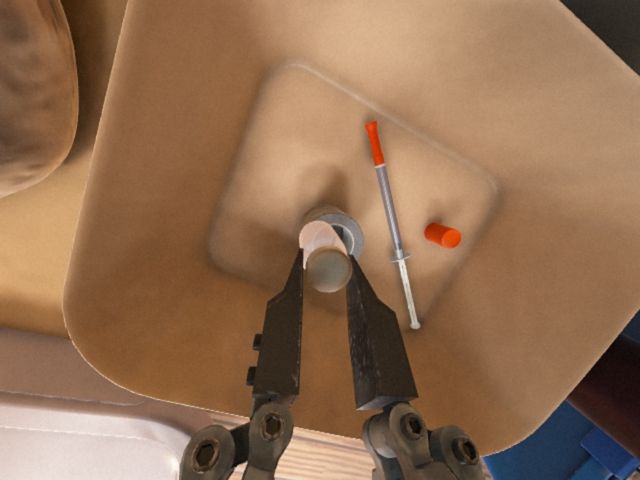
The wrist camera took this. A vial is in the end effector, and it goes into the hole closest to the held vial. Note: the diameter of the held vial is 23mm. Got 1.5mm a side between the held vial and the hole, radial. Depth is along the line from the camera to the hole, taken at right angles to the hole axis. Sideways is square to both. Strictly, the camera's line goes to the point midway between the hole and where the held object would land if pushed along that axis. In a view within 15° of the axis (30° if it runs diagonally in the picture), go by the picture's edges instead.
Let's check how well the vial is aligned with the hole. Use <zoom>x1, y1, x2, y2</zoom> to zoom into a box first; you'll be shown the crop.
<zoom>260, 180, 410, 330</zoom>
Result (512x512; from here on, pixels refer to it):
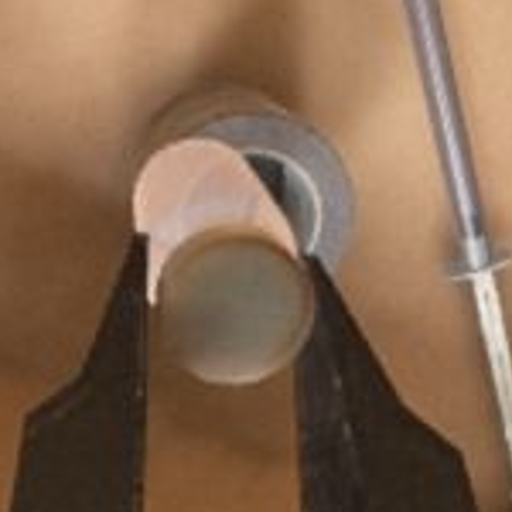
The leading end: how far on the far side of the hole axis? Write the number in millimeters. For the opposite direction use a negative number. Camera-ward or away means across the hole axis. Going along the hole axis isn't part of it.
-9
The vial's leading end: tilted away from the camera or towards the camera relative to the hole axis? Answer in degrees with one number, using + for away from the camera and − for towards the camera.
0
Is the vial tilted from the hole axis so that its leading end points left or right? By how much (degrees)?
Right, 1°
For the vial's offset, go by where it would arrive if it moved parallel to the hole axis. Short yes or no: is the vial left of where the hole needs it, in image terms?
Yes
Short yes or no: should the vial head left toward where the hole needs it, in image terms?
No
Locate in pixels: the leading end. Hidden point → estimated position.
[196, 197]
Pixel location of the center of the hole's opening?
[249, 220]
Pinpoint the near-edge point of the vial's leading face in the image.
[167, 144]
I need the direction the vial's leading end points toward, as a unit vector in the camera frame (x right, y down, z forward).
[-0.11, -0.29, 0.95]
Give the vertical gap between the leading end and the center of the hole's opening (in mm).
1 mm
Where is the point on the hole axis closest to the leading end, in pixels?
[250, 222]
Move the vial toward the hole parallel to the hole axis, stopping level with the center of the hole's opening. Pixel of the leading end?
[195, 195]
